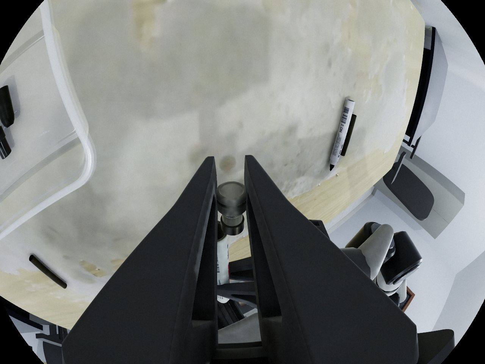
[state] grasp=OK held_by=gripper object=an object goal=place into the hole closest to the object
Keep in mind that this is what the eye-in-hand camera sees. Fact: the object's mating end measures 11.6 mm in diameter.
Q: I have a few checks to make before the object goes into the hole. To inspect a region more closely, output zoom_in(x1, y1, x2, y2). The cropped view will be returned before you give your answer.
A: zoom_in(170, 150, 280, 260)
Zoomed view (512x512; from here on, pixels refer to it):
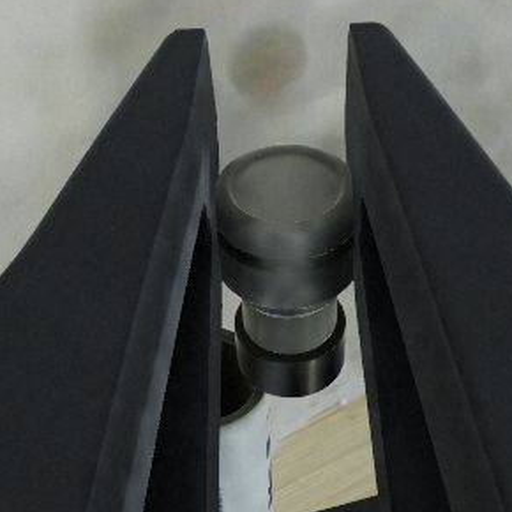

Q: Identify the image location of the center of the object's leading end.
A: [291, 357]

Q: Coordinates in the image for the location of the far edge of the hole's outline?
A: [202, 333]

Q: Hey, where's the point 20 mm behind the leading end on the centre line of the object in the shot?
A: [287, 221]

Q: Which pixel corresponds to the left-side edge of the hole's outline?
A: [148, 376]

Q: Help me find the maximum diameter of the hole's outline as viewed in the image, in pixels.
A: 109 px

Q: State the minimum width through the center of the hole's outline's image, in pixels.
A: 86 px

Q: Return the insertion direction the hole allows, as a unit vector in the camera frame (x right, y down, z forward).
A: [-0.04, 0.79, 0.61]

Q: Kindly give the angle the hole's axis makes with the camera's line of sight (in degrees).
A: 37°

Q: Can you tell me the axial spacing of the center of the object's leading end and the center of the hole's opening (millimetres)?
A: 2.8 mm

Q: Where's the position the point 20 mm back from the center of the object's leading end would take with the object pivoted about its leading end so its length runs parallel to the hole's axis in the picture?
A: [292, 222]

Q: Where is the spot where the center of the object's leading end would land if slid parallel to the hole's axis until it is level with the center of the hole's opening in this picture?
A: [291, 372]

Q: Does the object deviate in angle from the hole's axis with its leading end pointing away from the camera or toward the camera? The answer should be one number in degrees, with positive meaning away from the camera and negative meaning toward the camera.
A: -1

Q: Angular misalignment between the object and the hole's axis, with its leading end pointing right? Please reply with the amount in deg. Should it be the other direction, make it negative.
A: +1

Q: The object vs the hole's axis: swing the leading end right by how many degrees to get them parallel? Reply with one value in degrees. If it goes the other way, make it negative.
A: -1

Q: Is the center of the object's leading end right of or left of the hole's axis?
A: Right

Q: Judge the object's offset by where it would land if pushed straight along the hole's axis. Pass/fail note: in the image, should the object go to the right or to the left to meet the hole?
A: To the left

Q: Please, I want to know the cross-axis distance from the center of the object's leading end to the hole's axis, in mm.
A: 9.7 mm
